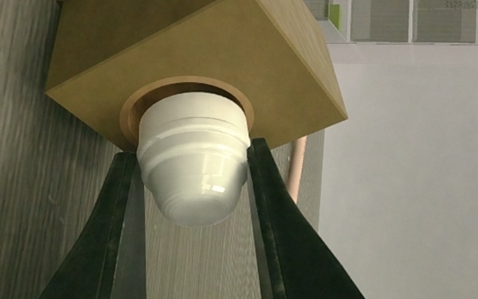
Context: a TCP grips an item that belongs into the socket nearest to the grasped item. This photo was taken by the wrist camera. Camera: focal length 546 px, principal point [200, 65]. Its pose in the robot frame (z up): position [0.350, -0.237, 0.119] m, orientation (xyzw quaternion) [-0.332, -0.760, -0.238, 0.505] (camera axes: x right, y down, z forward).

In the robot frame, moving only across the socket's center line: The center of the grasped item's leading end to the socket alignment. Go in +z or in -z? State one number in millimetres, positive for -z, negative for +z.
1
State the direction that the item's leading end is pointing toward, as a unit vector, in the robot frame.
[-0.94, -0.02, -0.33]
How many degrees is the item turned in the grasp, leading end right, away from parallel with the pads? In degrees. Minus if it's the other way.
-0.9
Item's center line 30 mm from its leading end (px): [198, 213]
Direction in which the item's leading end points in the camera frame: [-0.06, -0.73, 0.69]
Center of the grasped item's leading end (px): [193, 126]
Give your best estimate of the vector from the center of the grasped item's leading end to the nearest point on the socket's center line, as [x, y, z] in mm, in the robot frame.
[0.4, -2.3, -1.2]
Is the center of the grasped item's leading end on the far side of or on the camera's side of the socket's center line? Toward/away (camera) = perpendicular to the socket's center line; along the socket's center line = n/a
Far side
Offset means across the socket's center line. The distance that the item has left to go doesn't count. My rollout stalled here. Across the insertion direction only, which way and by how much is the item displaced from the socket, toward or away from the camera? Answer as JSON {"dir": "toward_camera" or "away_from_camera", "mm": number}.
{"dir": "away_from_camera", "mm": 2}
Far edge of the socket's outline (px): [188, 156]
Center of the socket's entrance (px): [187, 121]
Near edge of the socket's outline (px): [185, 82]
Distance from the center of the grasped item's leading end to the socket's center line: 3 mm
